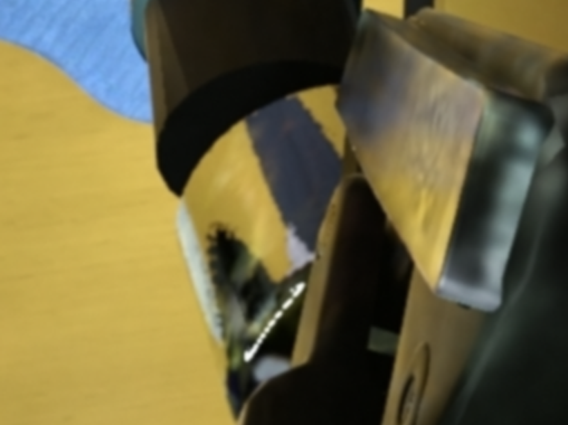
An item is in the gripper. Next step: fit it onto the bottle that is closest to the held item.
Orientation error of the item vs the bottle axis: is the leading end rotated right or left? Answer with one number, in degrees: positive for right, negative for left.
-9

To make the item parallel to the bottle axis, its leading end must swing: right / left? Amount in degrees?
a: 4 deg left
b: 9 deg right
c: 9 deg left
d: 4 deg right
b

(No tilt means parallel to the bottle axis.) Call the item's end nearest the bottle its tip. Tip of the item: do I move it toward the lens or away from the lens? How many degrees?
Toward the lens, 8°

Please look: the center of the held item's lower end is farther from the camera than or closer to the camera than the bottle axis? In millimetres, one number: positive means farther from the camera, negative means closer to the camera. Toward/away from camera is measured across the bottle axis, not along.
-0.5
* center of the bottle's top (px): [273, 145]
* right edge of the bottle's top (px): [388, 120]
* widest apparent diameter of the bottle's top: 234 px
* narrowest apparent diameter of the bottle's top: 158 px
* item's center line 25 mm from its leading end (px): [380, 335]
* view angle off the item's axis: 44 deg
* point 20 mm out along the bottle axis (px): [295, 257]
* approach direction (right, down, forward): [-0.21, -0.62, 0.76]
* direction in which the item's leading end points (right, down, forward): [-0.35, -0.47, 0.81]

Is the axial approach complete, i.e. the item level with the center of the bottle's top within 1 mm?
no
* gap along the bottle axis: 12.4 mm
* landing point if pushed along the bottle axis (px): [302, 137]
